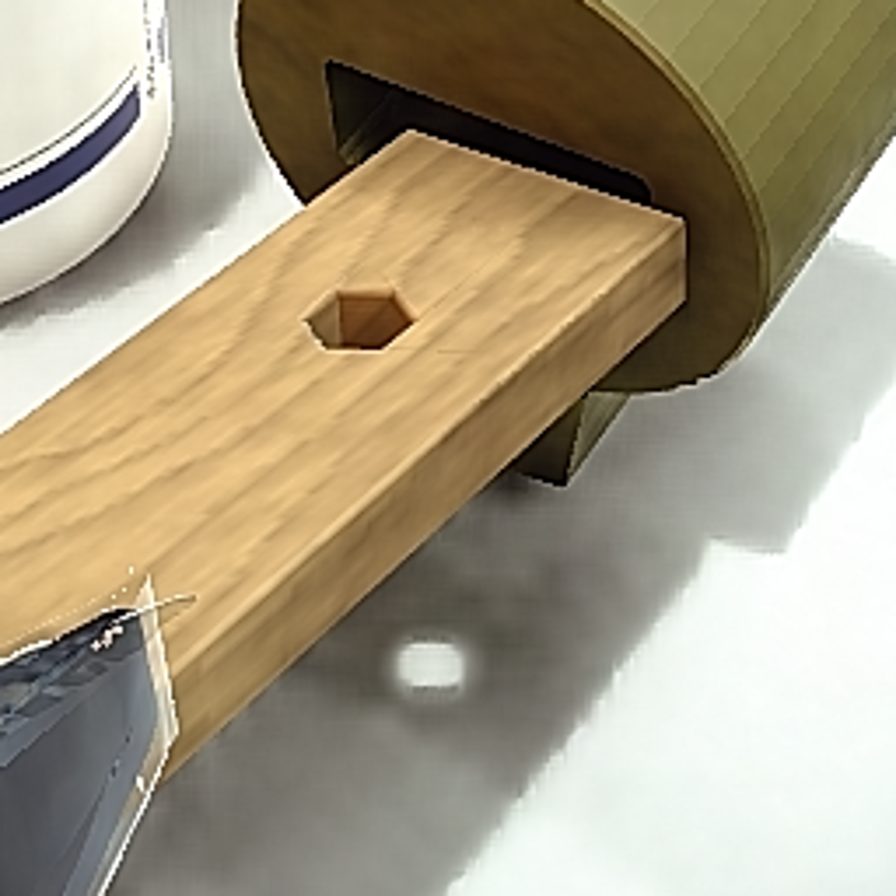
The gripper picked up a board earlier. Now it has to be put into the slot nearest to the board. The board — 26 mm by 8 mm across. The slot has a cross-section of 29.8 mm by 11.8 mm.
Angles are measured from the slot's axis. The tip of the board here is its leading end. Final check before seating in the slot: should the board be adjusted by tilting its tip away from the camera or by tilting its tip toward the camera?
It should be adjusted by tilting its tip 10° toward the camera.

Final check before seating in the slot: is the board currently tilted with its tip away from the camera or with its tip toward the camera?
It is tilted with its tip 10° away from the camera.

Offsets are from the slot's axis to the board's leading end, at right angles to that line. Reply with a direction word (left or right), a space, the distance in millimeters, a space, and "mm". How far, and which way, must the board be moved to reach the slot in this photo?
left 5.7 mm

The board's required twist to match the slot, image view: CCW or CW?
CW

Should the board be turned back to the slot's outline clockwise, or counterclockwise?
clockwise

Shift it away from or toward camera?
Away

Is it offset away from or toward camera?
Toward

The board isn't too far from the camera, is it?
No, it isn't.

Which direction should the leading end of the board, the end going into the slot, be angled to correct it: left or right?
left

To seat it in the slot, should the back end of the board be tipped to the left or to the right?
right

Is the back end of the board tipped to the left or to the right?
left
